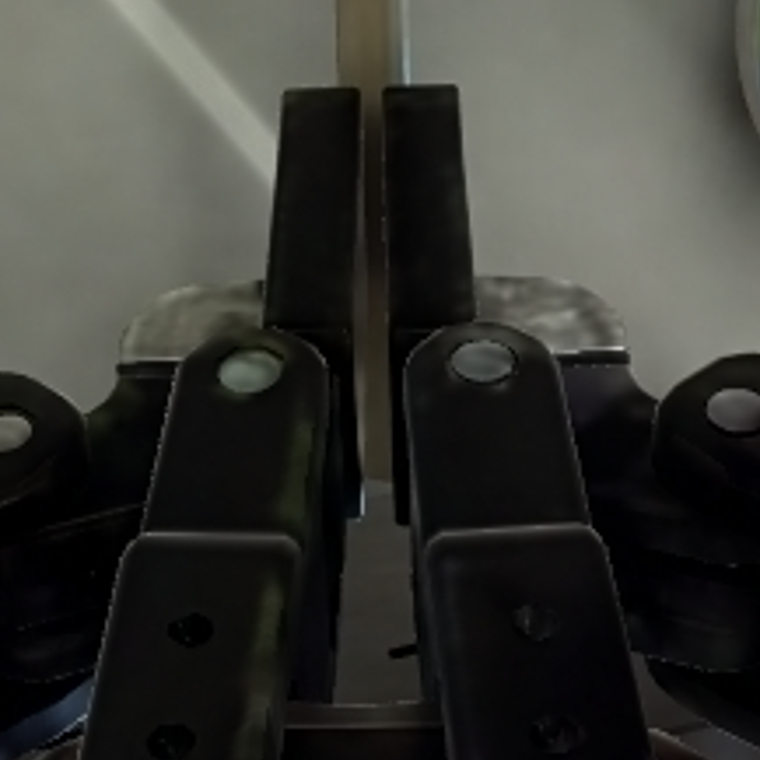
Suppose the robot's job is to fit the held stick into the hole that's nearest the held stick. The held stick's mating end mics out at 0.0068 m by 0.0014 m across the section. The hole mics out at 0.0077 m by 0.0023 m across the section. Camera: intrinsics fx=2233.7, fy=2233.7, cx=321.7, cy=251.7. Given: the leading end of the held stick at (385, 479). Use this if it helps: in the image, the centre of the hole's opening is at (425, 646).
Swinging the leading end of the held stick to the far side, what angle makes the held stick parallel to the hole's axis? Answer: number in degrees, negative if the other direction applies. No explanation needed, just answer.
-6

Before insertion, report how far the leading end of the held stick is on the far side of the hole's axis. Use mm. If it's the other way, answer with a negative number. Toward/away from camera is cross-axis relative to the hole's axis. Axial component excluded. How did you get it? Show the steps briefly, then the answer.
Leading end at (385, 479), hole at (425, 646)
Gap along the axis ≈ 17.9 mm
Pushed straight in, it lands at (416, 638)
Its miss has a component of 9.2 px to the far side
Scale that way ≈ 4.56 px/mm
Offset = 9.2 / 4.56 = 2.0 mm
Final answer: +2.0

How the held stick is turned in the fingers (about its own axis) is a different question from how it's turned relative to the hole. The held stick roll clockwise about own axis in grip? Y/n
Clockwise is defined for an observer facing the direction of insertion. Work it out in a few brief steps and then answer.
Across its leading end, its midline runs from (354, 474) to (417, 484)
Square in the fingers, that would run from (351, 480) to (419, 479)
So it's rolled about 20° clockwise
Final answer: Yes

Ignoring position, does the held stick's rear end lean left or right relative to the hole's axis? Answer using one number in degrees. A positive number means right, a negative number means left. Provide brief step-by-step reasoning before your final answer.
Leading end at (385, 479)
30 mm back along its center line: (377, 200)
If it were straight, that would be at (330, 195)
The difference has a component of 45.9 px right
At about 10.49 px/mm, that's 45.9 / 10.49 = 4.4 mm
Its rear end leans asin(4.4 / 30) = 8° that way, so its leading end points left
Final answer: +8

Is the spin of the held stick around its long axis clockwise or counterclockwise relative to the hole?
Clockwise

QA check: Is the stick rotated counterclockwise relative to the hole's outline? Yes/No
No
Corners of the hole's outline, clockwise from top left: (386, 650), (459, 632), (464, 641), (390, 660)
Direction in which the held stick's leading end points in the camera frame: [0.04, 0.92, 0.39]
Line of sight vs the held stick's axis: 61 degrees
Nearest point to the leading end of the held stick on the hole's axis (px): (394, 486)
